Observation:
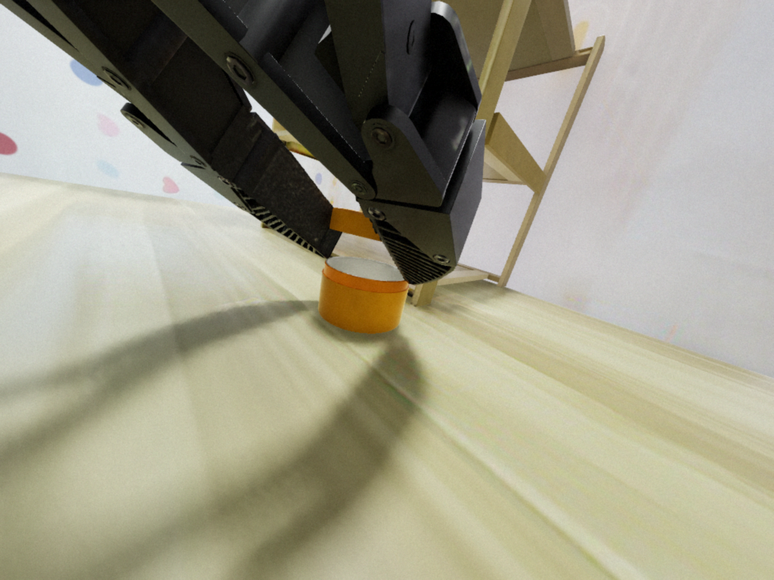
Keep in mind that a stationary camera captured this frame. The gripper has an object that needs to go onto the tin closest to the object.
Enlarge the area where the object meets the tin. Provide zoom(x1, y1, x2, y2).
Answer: zoom(280, 170, 440, 330)
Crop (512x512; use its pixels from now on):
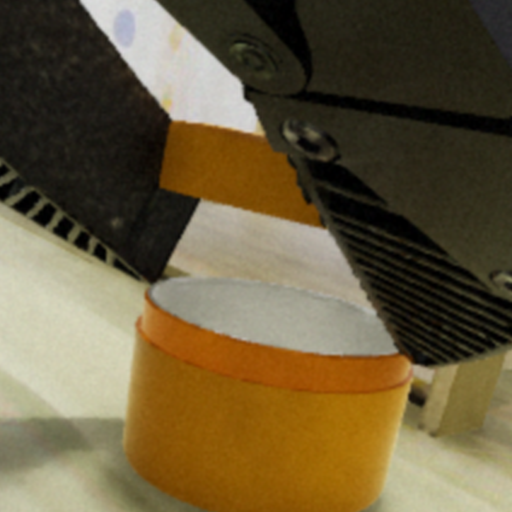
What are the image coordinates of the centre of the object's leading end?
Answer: (304, 221)
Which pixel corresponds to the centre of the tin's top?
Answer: (284, 311)
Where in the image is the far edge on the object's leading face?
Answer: (304, 219)
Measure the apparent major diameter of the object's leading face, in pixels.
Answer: 294 px
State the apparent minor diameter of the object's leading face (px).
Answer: 5 px
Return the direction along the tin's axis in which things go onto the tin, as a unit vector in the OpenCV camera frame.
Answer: [-0.20, 0.93, 0.30]
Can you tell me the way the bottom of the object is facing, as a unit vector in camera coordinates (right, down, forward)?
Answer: [-0.23, 0.95, 0.21]
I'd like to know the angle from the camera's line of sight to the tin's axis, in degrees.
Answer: 76.9 deg
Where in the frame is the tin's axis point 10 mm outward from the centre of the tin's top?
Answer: (293, 258)
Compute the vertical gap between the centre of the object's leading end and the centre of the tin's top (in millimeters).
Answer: 17 mm
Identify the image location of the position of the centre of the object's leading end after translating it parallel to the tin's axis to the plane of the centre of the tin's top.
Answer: (288, 309)
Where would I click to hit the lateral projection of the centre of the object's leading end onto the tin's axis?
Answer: (300, 222)
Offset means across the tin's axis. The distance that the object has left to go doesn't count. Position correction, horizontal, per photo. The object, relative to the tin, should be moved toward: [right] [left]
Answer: Left
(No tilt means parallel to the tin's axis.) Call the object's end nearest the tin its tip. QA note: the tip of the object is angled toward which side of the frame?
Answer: Left
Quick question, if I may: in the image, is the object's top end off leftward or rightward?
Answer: It is off 2.0° rightward.
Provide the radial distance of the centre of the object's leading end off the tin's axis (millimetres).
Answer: 2 mm
